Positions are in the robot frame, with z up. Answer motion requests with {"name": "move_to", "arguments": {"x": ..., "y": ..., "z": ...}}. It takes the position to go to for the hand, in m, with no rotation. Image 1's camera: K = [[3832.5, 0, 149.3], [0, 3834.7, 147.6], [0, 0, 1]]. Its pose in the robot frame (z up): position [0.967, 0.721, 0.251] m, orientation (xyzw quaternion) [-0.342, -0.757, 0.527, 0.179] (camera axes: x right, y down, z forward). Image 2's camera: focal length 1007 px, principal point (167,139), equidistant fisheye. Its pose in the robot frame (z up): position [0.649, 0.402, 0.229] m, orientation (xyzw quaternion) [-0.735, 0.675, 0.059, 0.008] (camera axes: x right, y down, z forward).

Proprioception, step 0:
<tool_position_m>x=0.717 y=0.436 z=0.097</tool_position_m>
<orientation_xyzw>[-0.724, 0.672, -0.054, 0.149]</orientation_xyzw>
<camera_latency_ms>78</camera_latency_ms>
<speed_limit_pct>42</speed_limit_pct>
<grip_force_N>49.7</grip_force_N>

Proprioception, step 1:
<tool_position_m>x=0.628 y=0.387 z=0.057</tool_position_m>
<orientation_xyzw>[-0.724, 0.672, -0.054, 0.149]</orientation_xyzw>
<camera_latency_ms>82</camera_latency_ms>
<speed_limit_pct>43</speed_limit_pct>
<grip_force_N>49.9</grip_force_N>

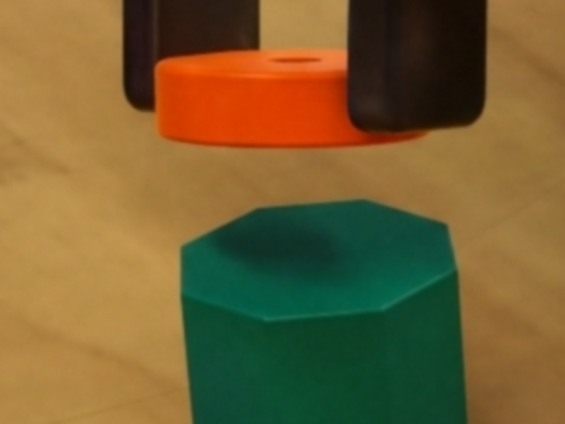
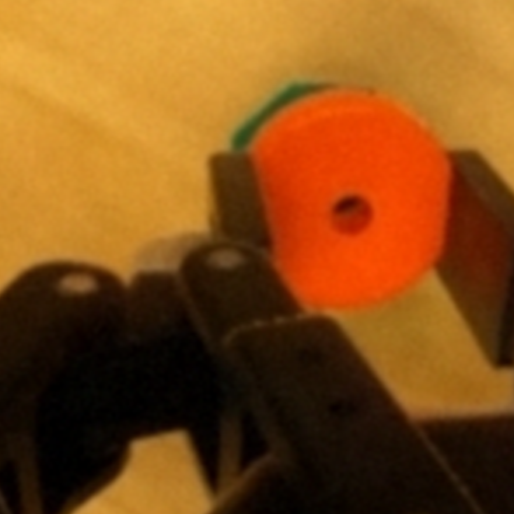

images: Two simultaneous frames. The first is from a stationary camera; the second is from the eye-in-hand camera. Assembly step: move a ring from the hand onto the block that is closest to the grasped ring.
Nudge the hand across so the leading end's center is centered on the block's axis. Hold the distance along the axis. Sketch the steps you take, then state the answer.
Now at x=0.628 y=0.387 z=0.057
Move by x=-0.001 y=0.002 z=0.000
x: 0.628 - 0.001 = 0.627
y: 0.387 + 0.002 = 0.389
z: 0.057 + 0.000 = 0.057
Final answer: {"name": "move_to", "arguments": {"x": 0.627, "y": 0.389, "z": 0.057}}
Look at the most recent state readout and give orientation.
[-0.724, 0.672, -0.054, 0.149]
